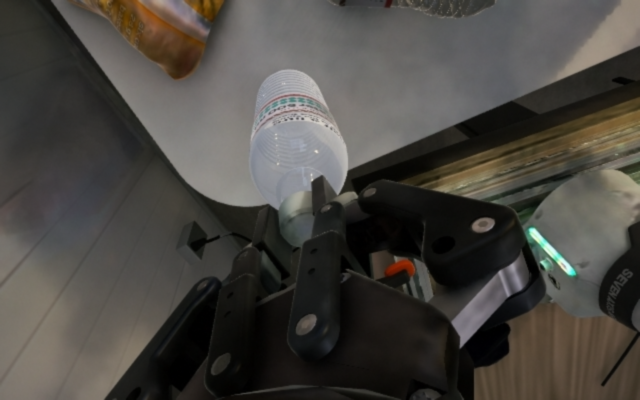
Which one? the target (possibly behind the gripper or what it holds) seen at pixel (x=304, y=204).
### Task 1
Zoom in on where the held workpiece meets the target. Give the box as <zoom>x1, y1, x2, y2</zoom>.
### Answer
<zoom>250, 160, 350, 260</zoom>
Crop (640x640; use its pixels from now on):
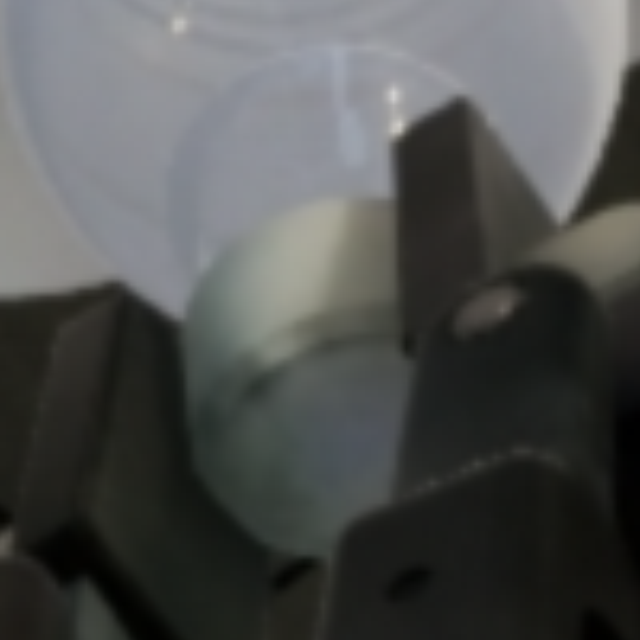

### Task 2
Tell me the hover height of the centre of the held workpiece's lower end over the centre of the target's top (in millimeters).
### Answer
3.1 mm

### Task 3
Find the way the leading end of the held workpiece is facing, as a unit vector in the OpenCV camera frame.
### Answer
[-0.16, -0.63, 0.76]

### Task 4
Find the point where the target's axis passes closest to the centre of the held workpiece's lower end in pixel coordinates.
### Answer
[353, 307]

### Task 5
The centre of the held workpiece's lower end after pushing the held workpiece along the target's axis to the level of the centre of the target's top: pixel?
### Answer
[347, 308]

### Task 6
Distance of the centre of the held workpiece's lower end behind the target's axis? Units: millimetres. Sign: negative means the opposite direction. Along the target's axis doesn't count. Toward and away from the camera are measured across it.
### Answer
2.0

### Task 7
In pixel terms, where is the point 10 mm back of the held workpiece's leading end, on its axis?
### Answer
[366, 414]

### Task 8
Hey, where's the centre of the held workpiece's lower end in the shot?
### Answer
[350, 329]

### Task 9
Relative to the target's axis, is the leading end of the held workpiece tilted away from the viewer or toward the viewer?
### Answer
Toward

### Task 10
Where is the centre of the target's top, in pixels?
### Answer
[350, 287]
